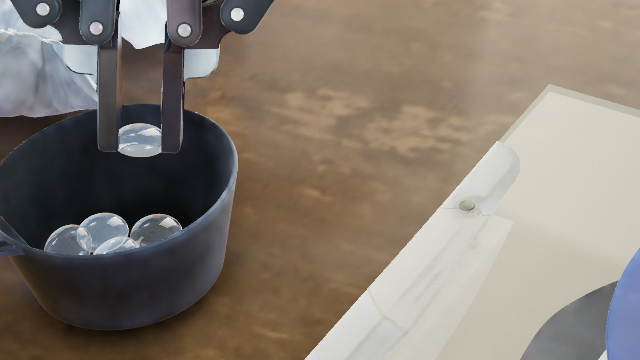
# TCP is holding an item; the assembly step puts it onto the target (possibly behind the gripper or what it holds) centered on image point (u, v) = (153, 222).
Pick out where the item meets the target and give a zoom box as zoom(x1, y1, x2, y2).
zoom(70, 80, 250, 260)
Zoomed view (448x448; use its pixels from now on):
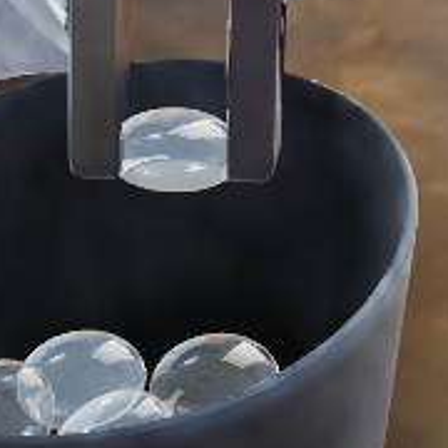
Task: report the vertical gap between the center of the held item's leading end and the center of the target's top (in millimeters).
32.6 mm
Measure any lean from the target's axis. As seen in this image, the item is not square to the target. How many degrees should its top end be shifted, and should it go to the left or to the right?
11 degrees, to the left
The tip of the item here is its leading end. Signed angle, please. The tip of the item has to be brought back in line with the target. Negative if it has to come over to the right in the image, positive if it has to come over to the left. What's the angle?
-11°
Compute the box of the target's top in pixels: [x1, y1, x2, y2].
[169, 329, 247, 378]
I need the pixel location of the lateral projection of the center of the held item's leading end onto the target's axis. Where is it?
(173, 174)
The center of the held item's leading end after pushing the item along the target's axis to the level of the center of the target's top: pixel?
(210, 354)
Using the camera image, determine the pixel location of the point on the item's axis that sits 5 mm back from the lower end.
(174, 141)
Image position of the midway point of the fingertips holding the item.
(174, 161)
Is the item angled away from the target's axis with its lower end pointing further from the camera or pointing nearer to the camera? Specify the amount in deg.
nearer, 14°
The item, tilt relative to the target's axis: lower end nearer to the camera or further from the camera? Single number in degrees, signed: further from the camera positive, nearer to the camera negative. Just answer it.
-14
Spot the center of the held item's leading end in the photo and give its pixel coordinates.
(174, 174)
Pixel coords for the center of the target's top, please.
(208, 354)
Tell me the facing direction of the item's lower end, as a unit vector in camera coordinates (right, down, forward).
[-0.04, 0.93, 0.36]
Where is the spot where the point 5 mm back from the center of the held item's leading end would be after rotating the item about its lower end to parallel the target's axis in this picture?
(168, 146)
